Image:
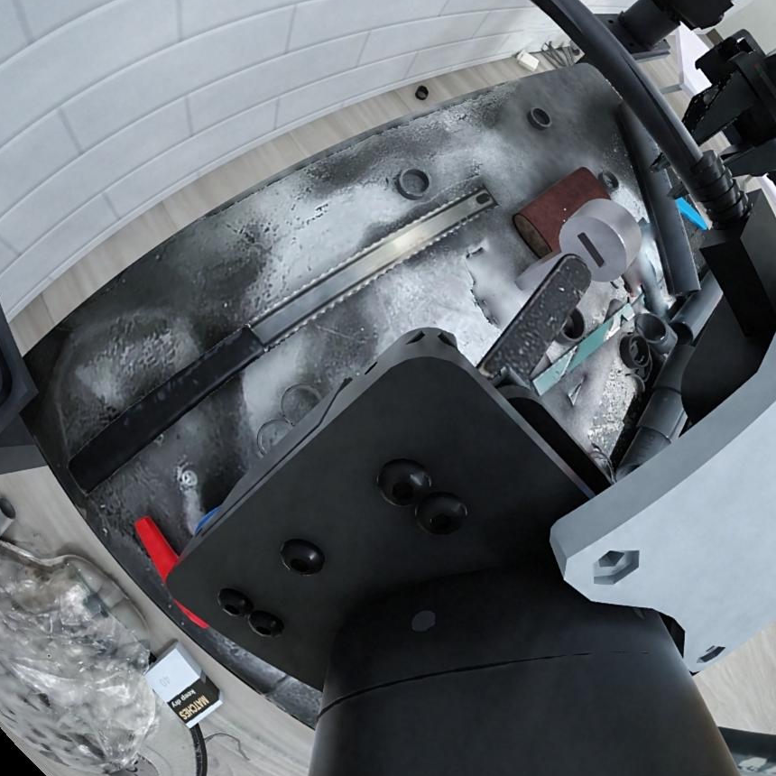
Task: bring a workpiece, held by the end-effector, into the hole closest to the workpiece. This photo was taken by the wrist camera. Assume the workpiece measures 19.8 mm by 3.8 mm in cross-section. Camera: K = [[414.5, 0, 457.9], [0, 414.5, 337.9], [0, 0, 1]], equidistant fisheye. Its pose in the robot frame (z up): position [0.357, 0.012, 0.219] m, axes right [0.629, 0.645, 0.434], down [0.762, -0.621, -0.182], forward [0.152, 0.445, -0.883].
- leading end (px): (582, 261)
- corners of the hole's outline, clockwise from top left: (576, 235), (583, 231), (607, 264), (599, 268)
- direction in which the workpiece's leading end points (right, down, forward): [0.58, -0.68, 0.46]
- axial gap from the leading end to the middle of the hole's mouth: 0.0160 m
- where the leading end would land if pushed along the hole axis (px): (596, 246)
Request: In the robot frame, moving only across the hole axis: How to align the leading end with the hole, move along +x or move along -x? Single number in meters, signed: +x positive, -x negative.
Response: 0.0009
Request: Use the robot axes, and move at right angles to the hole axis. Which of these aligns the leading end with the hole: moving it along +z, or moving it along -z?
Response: -z
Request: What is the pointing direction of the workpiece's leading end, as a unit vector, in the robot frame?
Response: [-0.08, 1.00, -0.03]
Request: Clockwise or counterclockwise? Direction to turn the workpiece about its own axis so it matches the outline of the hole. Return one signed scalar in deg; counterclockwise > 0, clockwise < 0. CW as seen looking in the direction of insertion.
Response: -6
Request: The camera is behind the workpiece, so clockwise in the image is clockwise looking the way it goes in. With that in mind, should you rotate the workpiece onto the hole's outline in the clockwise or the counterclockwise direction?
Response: Rotate it in the clockwise direction.
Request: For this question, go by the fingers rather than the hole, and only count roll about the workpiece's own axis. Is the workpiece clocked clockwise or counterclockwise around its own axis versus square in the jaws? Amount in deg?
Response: 7 degrees counterclockwise
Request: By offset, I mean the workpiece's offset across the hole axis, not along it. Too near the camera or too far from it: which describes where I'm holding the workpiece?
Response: Too near the camera.
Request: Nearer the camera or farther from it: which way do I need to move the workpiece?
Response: Farther from it.
